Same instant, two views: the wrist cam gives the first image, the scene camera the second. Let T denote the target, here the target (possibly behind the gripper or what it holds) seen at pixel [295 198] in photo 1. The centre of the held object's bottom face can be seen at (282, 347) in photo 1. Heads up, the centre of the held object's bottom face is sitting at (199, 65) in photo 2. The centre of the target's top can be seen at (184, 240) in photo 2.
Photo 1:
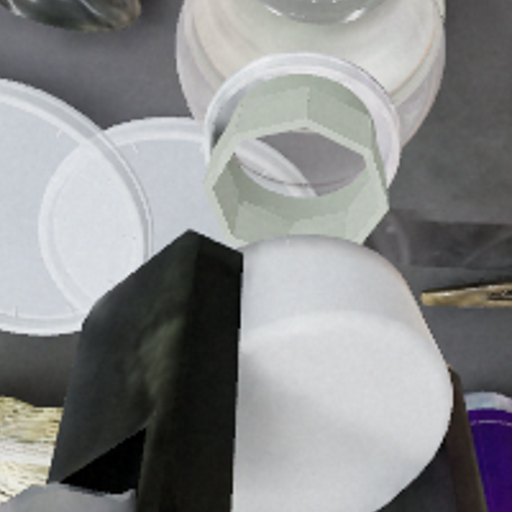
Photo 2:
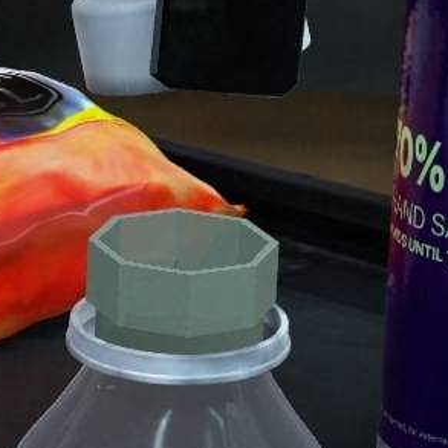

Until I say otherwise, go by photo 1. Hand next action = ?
Tilt the held object's tail end 16° left and 4° farther from the camera, pivoting on its leading end. Shift the held object 2 mm closer to the camera. Then push it straight on.
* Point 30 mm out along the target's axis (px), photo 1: (281, 352)
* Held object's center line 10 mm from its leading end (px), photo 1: (301, 414)
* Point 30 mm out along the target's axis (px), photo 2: (192, 53)
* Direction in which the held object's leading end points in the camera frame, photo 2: [0.20, 0.95, 0.25]
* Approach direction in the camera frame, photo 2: [-0.06, 0.93, 0.35]
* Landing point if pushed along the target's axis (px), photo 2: (191, 237)
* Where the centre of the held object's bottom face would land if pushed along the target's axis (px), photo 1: (294, 206)
